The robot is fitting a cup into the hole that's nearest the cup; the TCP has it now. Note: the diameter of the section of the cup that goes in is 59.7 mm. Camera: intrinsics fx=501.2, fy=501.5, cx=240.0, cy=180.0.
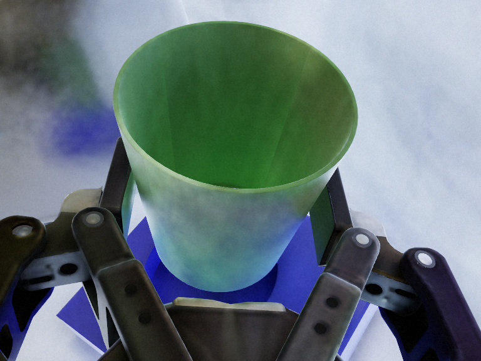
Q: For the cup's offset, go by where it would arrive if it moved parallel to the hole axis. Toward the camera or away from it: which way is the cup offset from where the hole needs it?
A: Away

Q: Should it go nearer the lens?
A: Yes

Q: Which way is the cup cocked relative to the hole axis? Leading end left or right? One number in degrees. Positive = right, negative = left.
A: -14

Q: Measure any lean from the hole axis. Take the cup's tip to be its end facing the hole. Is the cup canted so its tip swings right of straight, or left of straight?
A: Left

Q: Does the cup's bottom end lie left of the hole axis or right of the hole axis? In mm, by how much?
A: Right, 9.1 mm

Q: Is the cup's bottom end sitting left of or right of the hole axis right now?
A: Right

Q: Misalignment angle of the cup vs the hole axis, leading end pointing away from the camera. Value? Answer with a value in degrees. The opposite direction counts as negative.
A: +5

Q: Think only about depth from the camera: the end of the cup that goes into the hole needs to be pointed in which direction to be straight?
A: Toward the camera

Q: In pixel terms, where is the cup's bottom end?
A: [218, 234]

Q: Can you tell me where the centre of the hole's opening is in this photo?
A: [209, 269]

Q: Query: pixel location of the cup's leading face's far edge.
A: [201, 185]

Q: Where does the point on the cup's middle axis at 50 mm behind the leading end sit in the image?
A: [229, 163]

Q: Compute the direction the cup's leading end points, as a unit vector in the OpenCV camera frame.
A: [-0.11, 0.61, 0.78]

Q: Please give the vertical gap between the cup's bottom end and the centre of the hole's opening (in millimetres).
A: 9.6 mm

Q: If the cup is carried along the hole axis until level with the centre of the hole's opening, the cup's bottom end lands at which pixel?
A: [222, 245]
